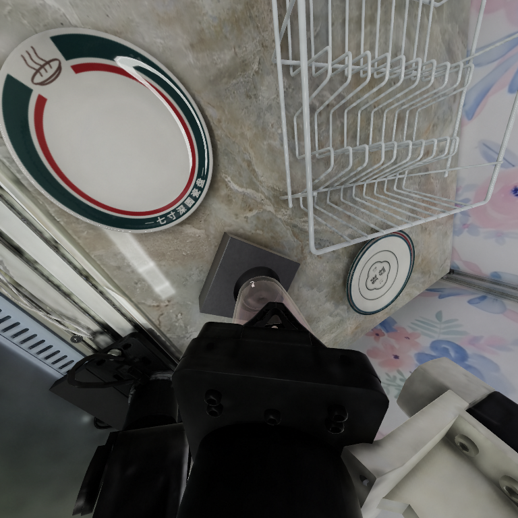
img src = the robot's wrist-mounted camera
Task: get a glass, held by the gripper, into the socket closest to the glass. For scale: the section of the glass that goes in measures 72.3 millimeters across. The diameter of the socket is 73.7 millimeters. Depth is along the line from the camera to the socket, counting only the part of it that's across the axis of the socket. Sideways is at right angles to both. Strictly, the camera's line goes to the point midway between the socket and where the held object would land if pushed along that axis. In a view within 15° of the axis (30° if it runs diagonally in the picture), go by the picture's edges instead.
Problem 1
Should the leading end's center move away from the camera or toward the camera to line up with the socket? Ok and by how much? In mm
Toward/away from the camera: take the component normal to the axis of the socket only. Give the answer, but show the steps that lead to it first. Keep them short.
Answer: Leading end at (260, 294), socket at (258, 289)
Gap along the axis ≈ 19.8 mm
Pushed straight in, it lands at (256, 288)
Its miss has a component of 2.5 px toward the camera
Scale that way ≈ 0.57 px/mm
Offset = 2.5 / 0.57 = 4.4 mm
=> away, 4.4 mm
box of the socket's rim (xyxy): [233, 266, 280, 311]
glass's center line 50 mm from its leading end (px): (266, 322)
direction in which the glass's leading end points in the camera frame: [-0.12, -0.44, 0.89]
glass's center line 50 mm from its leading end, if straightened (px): (276, 315)
